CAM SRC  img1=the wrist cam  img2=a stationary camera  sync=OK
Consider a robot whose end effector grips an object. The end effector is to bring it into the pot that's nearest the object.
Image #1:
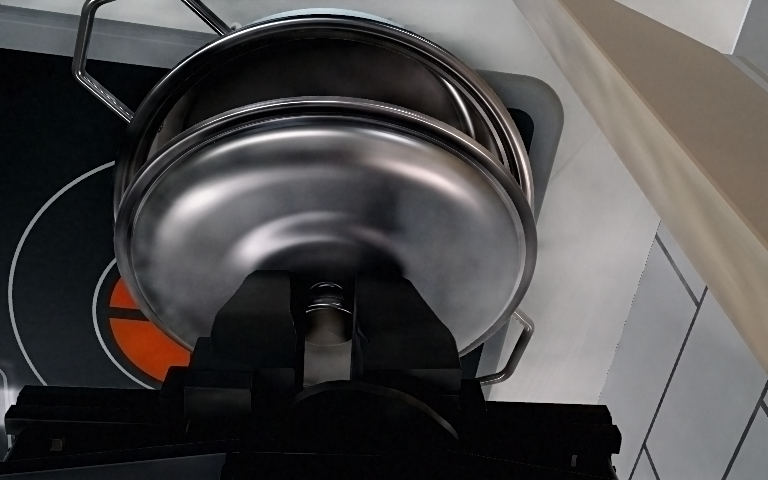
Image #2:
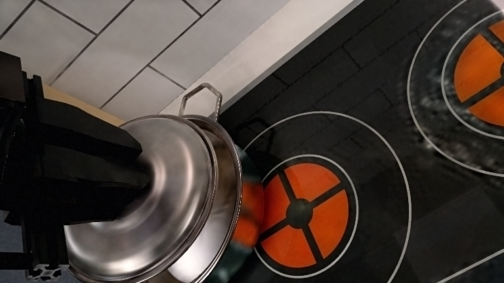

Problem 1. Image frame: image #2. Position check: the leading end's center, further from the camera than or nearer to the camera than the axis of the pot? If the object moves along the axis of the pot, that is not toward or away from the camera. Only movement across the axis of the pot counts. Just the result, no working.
Further
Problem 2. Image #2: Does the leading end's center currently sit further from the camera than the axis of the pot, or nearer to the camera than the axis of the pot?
Further
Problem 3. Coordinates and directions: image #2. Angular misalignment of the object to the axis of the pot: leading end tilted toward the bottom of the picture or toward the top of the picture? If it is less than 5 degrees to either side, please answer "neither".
Down
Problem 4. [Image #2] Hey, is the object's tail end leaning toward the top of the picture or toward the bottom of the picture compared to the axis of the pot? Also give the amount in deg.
Up, 11 degrees
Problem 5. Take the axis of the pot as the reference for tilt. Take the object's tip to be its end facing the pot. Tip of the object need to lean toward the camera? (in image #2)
Yes
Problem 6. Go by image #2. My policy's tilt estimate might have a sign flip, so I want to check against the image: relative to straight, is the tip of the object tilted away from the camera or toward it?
The tip is tilted away from the camera.
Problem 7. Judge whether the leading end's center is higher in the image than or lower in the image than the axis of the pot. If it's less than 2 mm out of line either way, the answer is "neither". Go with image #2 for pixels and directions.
neither
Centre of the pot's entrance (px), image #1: (325, 223)
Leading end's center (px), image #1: (328, 262)
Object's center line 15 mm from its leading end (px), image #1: (326, 316)
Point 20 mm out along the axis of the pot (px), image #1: (325, 268)
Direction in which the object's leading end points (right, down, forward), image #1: [-0.02, -0.72, 0.70]
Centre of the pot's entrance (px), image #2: (164, 202)
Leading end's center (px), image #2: (133, 193)
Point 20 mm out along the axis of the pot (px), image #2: (134, 193)
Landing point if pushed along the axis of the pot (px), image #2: (162, 203)
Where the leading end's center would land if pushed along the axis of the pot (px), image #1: (328, 220)
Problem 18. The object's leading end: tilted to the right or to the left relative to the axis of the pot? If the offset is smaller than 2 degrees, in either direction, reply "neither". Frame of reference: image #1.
neither
